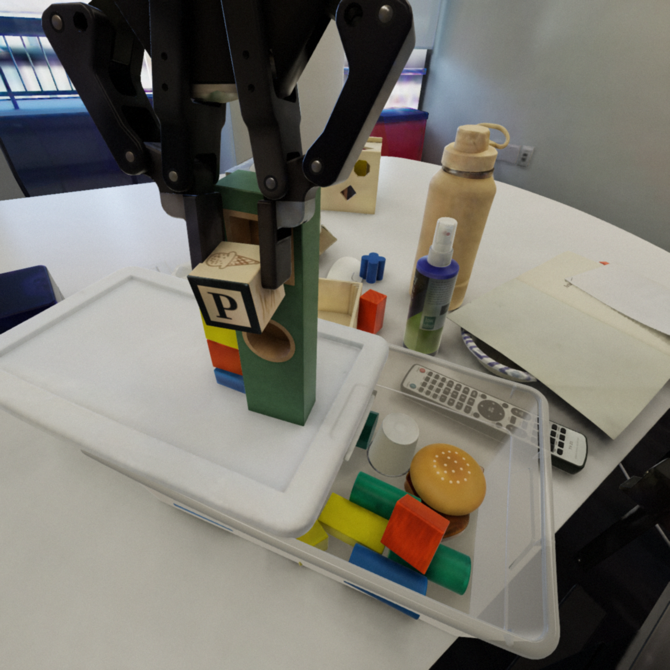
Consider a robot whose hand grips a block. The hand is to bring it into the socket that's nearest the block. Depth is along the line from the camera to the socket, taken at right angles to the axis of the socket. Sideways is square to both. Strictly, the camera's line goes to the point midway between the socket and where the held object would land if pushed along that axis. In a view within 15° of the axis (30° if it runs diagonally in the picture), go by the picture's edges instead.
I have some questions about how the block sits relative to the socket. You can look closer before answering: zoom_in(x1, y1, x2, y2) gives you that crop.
zoom_in(160, 180, 320, 340)
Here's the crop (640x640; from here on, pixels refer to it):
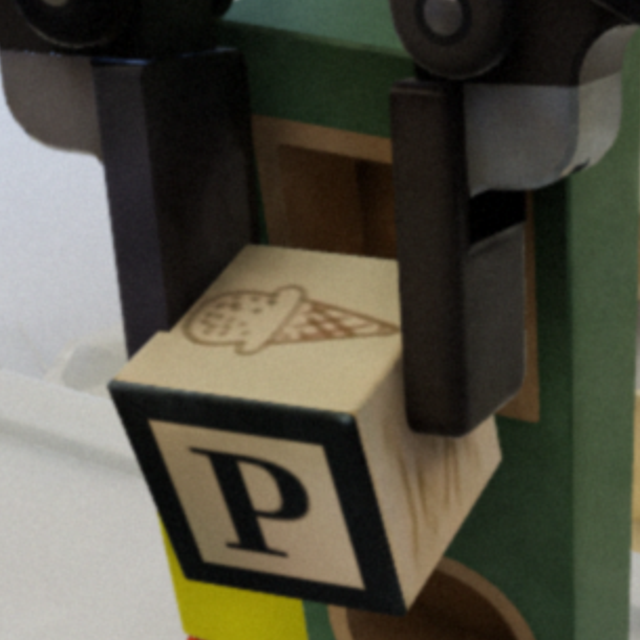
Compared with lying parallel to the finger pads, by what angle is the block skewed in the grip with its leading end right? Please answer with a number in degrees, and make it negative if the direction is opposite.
3
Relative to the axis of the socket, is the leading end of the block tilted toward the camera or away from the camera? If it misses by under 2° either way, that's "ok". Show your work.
If it were straight, the block would be seen about 41° from end-on
It's seen about 44° from end-on
Its tail end leans 44 - 41 = 3° away from the camera, so its leading end points toward the camera
Answer: Toward
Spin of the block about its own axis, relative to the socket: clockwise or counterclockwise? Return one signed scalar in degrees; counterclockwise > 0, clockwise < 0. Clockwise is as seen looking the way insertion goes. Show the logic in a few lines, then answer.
Across its leading end, its midline runs from (274, 340) to (487, 367)
Matched to the socket, that would run from (272, 332) to (488, 375)
So it's rolled about 5° counterclockwise
Answer: 5
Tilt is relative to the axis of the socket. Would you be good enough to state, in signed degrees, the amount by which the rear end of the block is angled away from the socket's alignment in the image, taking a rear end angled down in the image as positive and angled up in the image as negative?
+4°
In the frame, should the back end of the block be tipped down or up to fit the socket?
up
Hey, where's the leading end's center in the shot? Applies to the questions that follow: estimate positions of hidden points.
(378, 353)
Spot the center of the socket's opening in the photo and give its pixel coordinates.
(400, 274)
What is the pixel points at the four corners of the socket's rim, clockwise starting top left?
(276, 142), (508, 185), (515, 398), (306, 353)
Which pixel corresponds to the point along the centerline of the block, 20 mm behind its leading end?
(303, 447)
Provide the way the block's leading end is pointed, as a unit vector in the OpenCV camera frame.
[0.29, -0.67, 0.68]
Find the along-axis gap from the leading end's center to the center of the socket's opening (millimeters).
13.2
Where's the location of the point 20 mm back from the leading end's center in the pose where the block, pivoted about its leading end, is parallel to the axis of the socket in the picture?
(299, 435)
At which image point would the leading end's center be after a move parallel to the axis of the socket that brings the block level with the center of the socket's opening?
(425, 306)
